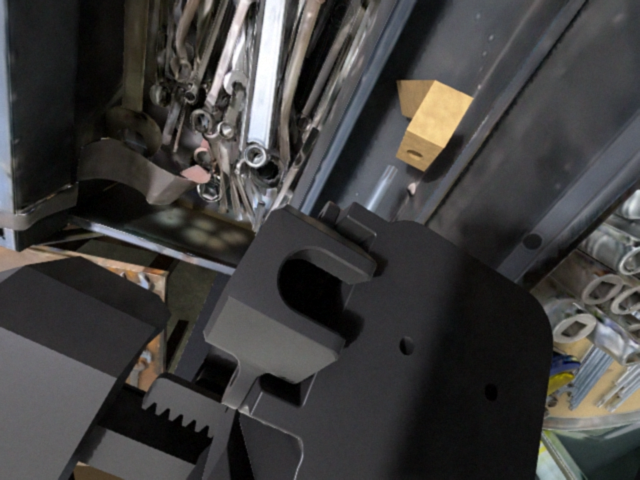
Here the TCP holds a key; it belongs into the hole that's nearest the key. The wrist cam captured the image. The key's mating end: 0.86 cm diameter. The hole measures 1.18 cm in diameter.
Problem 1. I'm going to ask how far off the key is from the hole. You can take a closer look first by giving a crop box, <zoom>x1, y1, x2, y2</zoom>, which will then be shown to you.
<zoom>350, 110, 450, 210</zoom>
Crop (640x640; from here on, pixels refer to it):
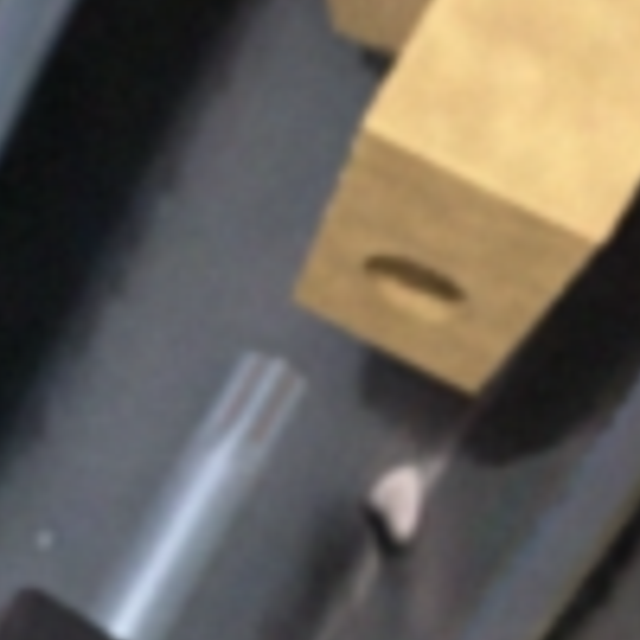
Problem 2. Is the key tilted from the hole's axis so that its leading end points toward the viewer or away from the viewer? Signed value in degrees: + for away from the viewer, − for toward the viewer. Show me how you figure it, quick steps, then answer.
If it were straight, the key would be seen about 72° from end-on
It's seen about 68° from end-on
Its back end leans 72 - 68 = 4° toward the viewer, so its leading end points away from the viewer
Answer: 4
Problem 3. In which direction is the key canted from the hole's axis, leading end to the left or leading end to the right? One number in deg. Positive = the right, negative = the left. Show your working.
Leading end at [276, 370]
20 mm back along its center line: [174, 545]
If it were straight, that would be at [172, 548]
The difference has a component of 0.5 px to the right
At about 10.28 px/mm, that's 0.5 / 10.28 = 0.0 mm
Its back end leans asin(0.0 / 20) = 0° that way
Answer: 0
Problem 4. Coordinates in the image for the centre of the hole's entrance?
[417, 289]
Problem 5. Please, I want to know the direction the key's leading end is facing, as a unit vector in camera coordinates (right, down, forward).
[0.51, -0.86, 0.04]
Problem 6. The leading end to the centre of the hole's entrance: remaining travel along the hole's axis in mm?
13.8 mm
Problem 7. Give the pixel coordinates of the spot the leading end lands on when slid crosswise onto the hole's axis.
[345, 412]
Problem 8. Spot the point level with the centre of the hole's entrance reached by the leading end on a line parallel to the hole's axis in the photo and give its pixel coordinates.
[349, 246]
